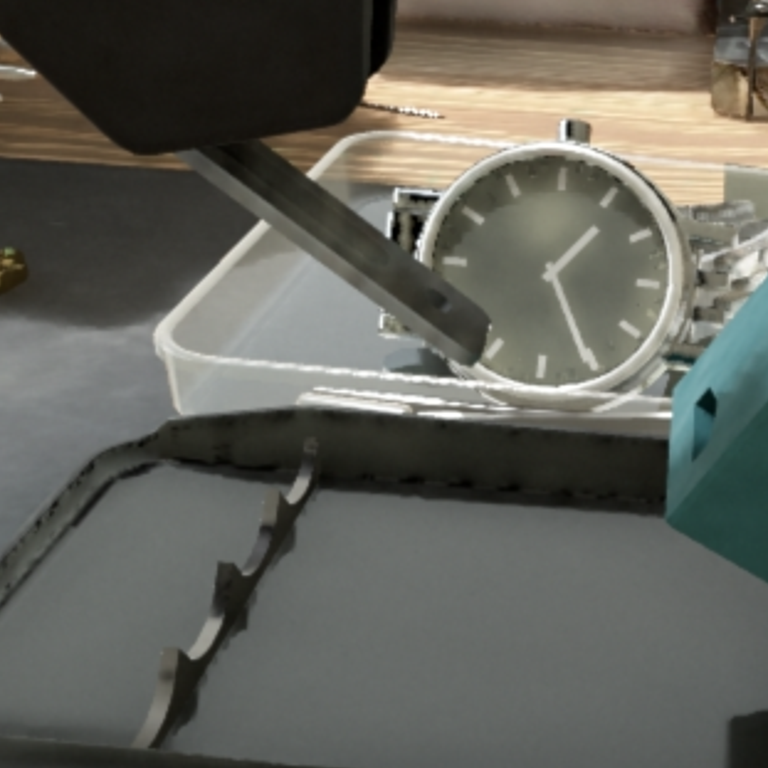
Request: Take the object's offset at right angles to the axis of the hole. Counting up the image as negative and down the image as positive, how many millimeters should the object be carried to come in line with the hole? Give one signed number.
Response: -4 mm
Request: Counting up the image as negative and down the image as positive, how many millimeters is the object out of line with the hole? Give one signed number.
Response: +4 mm
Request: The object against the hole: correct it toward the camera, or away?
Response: toward the camera
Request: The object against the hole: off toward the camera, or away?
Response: away
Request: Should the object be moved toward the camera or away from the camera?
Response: toward the camera
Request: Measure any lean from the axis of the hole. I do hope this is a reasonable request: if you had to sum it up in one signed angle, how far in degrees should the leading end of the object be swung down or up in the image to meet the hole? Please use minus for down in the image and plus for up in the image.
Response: +6°
